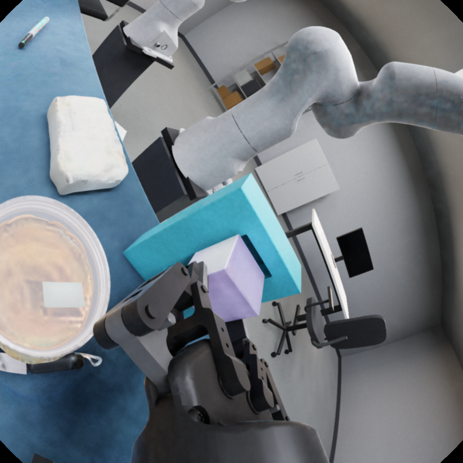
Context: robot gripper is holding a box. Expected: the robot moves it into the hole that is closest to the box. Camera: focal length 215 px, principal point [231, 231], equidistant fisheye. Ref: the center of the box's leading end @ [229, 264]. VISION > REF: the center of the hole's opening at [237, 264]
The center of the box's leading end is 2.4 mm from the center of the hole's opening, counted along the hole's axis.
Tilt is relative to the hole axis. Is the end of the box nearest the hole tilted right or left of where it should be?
left
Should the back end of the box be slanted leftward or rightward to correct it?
It should be slanted leftward.
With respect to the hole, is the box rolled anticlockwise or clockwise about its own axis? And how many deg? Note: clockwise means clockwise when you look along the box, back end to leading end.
0 degrees
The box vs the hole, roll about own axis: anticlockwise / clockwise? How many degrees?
0 degrees
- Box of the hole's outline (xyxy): [202, 234, 272, 288]
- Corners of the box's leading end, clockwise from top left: [195, 252], [239, 233], [265, 275], [222, 288]
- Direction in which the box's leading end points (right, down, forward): [0.21, -0.47, 0.86]
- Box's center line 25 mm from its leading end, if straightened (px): [222, 281]
